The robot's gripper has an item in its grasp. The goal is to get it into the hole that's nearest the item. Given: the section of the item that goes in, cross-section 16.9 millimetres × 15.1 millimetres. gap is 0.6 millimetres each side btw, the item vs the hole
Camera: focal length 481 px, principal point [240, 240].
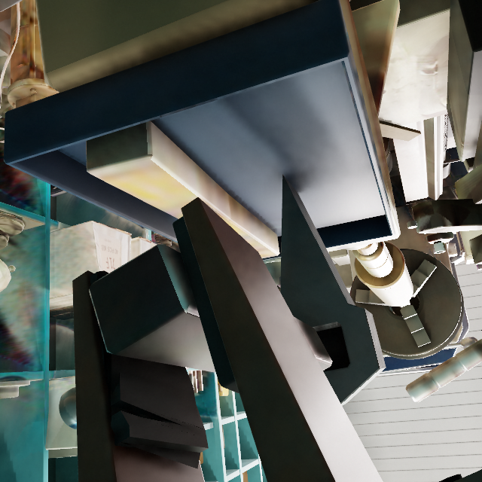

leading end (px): [304, 356]
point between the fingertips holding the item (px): [171, 269]
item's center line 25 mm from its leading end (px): [279, 347]
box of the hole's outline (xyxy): [292, 321, 350, 375]
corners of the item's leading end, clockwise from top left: [274, 349], [314, 326], [335, 364], [293, 388]
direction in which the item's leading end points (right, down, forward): [0.42, 0.32, 0.85]
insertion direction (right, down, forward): [0.36, 0.22, 0.91]
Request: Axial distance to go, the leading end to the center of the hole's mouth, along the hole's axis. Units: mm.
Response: Hard to tell from nearly end-on: about 0 to 19 mm. A side view would help.
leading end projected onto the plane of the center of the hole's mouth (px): [308, 356]
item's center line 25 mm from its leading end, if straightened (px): [284, 356]
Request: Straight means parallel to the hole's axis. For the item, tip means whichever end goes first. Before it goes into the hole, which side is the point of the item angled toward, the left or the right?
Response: It's angled toward the right.
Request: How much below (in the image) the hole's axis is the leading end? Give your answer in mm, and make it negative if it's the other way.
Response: 3
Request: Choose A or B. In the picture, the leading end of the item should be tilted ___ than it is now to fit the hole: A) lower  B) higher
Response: B
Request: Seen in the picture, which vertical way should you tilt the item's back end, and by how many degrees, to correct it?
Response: Down, 6°
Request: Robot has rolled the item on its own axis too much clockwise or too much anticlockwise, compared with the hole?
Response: anticlockwise
